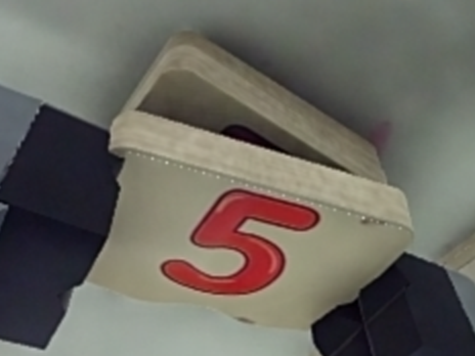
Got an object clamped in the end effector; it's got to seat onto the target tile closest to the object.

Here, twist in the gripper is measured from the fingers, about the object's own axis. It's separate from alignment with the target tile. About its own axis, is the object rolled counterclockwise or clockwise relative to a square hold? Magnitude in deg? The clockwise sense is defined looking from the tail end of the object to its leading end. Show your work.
Across its leading end, its midline runs from (96, 186) to (356, 255)
Square in the fingers, that would run from (101, 172) to (345, 265)
So it's rolled about 9° counterclockwise
Final answer: counterclockwise, 9°
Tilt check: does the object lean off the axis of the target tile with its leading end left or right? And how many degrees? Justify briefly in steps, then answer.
Leading end at (233, 223)
10 mm back along its center line: (228, 291)
If it were straight, that would be at (230, 285)
The difference has a component of 1.8 px left
At about 8.73 px/mm, that's 1.8 / 8.73 = 0.2 mm
Its tail end leans asin(0.2 / 10) = 1° that way, so its leading end points right
Final answer: right, 1°
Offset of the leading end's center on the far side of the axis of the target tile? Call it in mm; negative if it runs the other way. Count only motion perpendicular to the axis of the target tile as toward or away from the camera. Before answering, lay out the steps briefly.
Leading end at (233, 223), target tile at (230, 206)
Gap along the axis ≈ 3.0 mm
Pushed straight on, it lands at (234, 206)
Its miss has a component of 0.2 px to the near side
Scale that way ≈ 5.46 px/mm
Offset = 0.2 / 5.46 = 0.0 mm
Final answer: 0.0
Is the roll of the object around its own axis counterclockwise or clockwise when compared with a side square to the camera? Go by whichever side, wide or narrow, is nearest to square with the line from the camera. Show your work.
Across its leading end, its midline runs from (96, 186) to (356, 255)
Square to the camera, that would run from (96, 213) to (371, 232)
So it's rolled about 17° clockwise
Final answer: clockwise
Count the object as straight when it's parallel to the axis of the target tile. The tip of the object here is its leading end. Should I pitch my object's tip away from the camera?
Yes.
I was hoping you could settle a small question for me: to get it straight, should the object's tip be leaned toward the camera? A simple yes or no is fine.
No
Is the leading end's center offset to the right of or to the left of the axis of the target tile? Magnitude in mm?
right, 0.5 mm
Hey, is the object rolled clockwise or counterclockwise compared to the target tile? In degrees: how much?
counterclockwise, 16°
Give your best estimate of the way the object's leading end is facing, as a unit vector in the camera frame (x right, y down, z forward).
[0.05, -0.70, 0.71]
